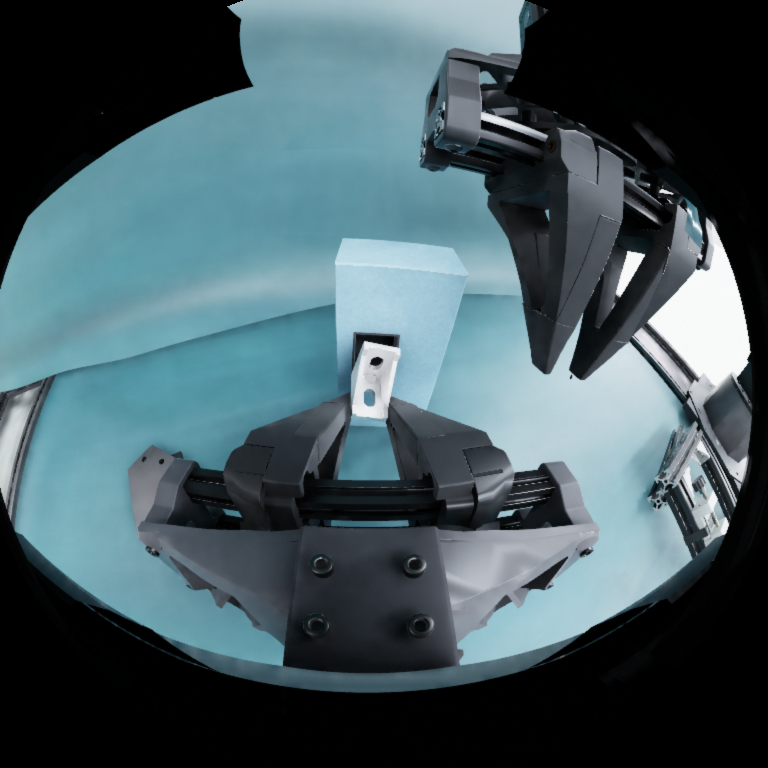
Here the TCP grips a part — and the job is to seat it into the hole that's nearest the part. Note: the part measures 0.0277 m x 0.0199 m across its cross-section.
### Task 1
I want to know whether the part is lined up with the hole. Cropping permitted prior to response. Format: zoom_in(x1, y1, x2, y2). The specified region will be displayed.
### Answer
zoom_in(330, 300, 450, 420)
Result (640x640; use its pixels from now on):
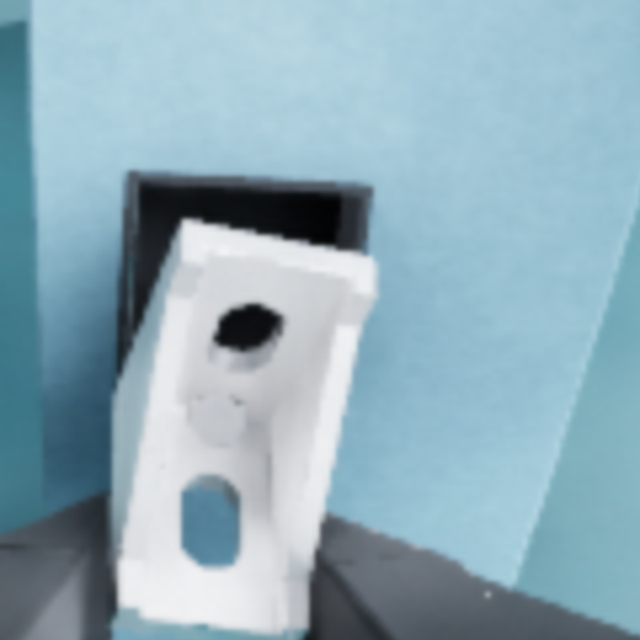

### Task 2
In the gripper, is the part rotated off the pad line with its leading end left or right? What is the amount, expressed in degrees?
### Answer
0 degrees

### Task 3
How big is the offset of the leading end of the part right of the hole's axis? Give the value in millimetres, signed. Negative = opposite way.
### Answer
0.2

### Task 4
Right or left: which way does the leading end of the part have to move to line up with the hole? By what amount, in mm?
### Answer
Left, 0.2 mm

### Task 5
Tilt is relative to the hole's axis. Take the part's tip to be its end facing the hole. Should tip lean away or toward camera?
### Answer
away

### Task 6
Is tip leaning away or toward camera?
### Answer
toward

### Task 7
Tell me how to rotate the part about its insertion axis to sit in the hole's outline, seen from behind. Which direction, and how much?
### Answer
Counterclockwise, 11 degrees

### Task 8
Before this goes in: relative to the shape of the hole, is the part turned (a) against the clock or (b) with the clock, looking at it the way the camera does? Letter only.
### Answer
b

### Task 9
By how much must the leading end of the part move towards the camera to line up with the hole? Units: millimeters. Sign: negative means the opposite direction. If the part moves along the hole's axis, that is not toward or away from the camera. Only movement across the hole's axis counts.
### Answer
-2.6

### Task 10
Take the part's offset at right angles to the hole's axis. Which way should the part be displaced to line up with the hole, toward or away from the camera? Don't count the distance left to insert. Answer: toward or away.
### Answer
away

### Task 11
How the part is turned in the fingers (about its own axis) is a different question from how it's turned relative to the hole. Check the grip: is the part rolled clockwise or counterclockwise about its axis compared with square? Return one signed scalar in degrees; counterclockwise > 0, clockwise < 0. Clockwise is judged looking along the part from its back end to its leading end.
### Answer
-14

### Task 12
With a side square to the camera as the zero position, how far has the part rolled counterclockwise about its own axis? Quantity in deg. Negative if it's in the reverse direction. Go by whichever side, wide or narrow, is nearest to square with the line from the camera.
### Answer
-15

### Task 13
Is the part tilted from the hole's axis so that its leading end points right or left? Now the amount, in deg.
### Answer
0 degrees
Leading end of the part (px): [239, 328]
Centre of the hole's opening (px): [238, 306]
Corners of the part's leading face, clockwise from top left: [175, 218], [381, 256], [295, 420], [114, 392]
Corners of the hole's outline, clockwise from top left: [128, 182], [368, 195], [333, 414], [124, 404]
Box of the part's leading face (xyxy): [114, 218, 381, 420]
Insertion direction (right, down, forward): [-0.02, -0.75, 0.67]
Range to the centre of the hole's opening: 15.5 cm
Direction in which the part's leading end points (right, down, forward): [-0.02, -0.83, 0.56]
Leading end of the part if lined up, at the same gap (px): [237, 346]
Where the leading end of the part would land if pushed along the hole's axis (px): [240, 287]
